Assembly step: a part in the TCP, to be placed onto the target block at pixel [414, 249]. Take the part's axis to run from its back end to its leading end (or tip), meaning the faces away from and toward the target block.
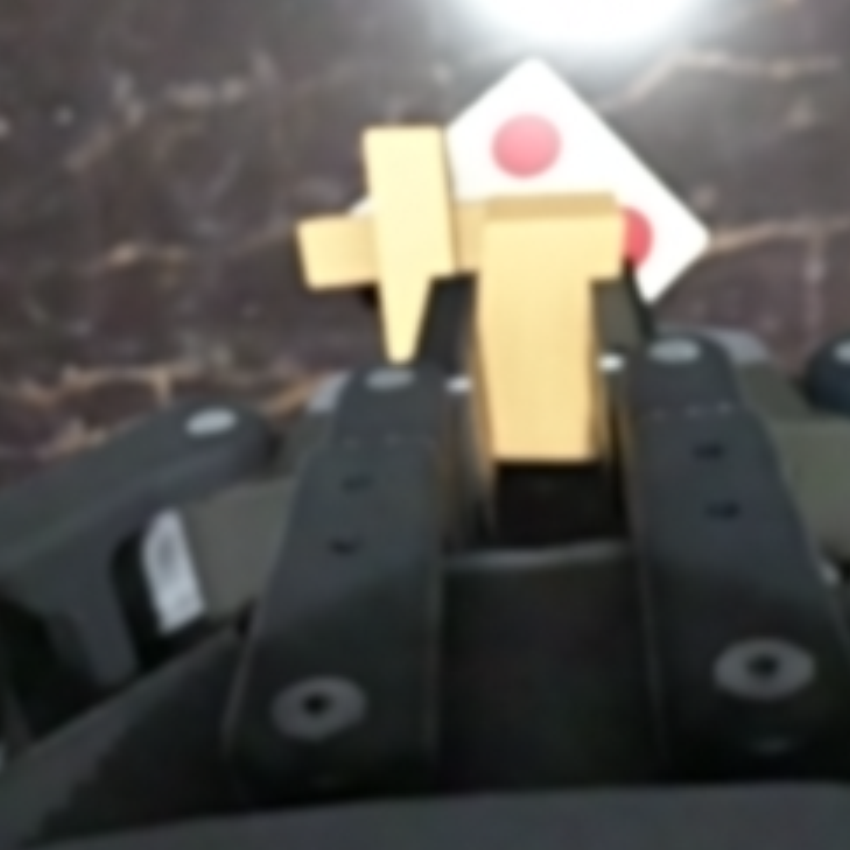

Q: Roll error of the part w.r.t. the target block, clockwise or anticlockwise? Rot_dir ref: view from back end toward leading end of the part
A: clockwise

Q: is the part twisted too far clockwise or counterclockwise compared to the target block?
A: clockwise

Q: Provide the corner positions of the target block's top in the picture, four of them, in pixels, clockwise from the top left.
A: [364, 132], [439, 125], [465, 363], [391, 369]

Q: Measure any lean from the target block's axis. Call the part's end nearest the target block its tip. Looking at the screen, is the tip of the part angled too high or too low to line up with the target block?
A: Too high

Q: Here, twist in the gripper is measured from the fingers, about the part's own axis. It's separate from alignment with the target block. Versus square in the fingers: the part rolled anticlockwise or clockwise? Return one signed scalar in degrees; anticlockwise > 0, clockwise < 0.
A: -10

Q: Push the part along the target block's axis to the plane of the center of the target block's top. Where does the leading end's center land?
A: [546, 275]

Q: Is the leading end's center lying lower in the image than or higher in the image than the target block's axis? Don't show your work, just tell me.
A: lower

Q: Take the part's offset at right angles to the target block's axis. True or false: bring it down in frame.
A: False

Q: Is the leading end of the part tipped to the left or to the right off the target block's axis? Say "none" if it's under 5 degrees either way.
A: none

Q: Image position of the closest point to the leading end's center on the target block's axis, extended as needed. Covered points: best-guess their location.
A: [388, 271]

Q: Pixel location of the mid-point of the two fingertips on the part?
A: [538, 329]

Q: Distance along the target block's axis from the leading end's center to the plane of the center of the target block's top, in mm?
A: Unclear when looking along the axis: about 19 to 40 mm. A side view would settle it.

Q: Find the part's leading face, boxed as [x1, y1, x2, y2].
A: [477, 186, 615, 410]
